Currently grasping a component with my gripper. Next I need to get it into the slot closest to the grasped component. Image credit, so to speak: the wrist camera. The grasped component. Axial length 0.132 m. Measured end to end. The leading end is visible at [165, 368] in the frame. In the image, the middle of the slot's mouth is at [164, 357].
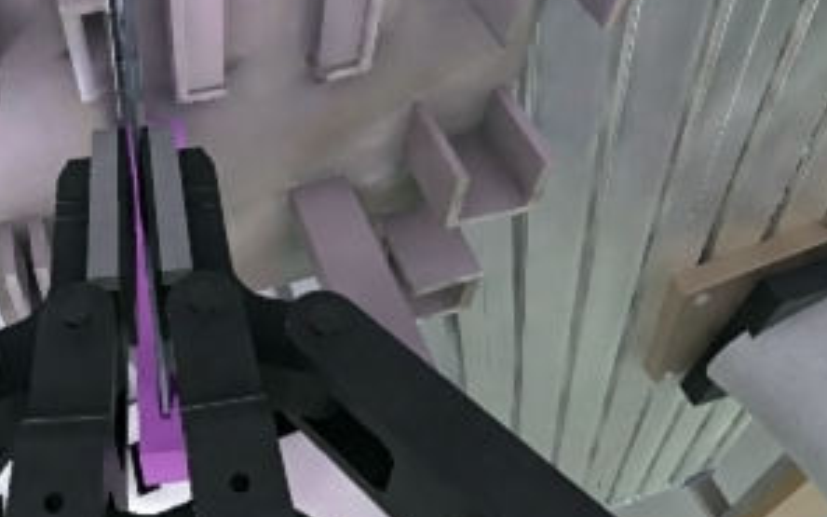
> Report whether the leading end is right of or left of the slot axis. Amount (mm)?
0.0 mm
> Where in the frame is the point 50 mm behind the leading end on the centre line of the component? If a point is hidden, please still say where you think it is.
[147, 196]
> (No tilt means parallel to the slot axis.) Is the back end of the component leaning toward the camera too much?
No
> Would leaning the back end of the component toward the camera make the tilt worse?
No
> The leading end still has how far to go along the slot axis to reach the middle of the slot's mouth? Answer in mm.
7.5 mm
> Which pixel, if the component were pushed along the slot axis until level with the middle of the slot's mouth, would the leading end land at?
[167, 380]
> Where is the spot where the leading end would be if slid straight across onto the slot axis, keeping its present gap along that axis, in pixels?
[162, 344]
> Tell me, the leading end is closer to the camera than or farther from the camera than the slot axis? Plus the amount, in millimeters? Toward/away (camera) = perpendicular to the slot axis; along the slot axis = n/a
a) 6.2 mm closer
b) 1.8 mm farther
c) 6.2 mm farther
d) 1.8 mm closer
a
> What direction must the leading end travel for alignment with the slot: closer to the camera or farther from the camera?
farther
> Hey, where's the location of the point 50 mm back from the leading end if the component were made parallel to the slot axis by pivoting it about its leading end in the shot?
[152, 261]
